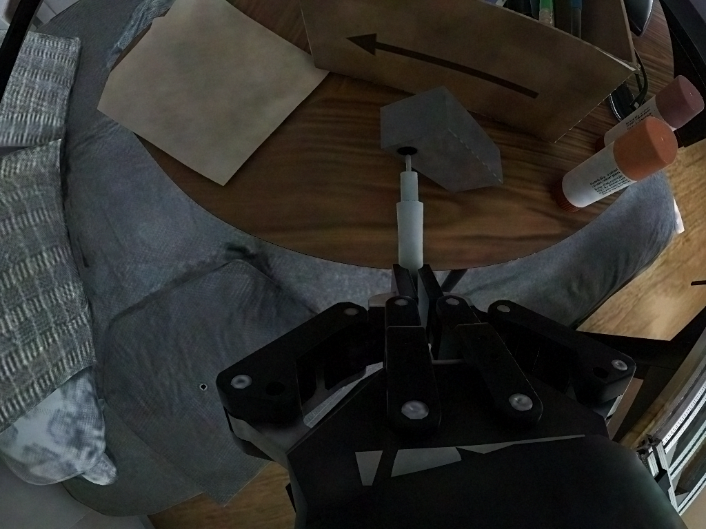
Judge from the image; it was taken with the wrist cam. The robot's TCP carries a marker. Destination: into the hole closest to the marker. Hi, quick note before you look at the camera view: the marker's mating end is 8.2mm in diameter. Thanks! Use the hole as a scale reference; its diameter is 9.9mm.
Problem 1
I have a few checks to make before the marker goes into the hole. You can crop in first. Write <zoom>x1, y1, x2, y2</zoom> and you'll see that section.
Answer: <zoom>370, 110, 470, 210</zoom>
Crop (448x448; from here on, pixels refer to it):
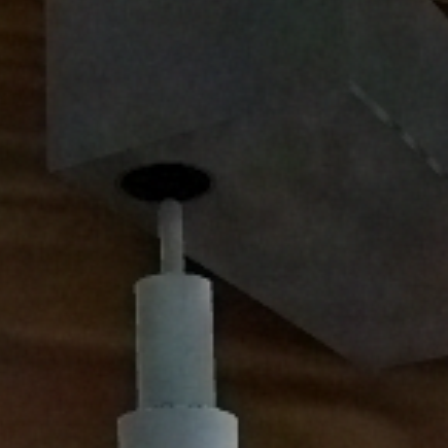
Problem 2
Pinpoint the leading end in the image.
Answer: (169,198)
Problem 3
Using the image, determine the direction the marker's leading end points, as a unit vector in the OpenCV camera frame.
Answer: [0.00, -1.00, 0.05]
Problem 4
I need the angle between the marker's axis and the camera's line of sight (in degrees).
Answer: 70
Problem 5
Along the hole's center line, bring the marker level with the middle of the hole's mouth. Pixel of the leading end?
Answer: (169,190)
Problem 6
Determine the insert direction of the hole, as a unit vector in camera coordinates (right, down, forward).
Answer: [0.02, -0.99, 0.13]
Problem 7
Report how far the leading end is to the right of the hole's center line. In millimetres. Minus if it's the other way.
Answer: 0.4
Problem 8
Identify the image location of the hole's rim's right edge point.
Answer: (211,182)
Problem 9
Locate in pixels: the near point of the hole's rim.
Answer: (164,163)
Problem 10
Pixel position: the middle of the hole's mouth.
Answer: (165,183)
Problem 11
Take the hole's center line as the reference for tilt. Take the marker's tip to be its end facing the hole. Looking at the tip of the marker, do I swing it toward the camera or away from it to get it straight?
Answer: Away
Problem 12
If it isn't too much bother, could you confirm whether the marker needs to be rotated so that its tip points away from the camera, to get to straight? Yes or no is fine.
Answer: Yes
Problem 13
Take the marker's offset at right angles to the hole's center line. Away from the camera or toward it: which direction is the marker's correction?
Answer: Toward the camera.
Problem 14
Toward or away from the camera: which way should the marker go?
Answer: Toward the camera
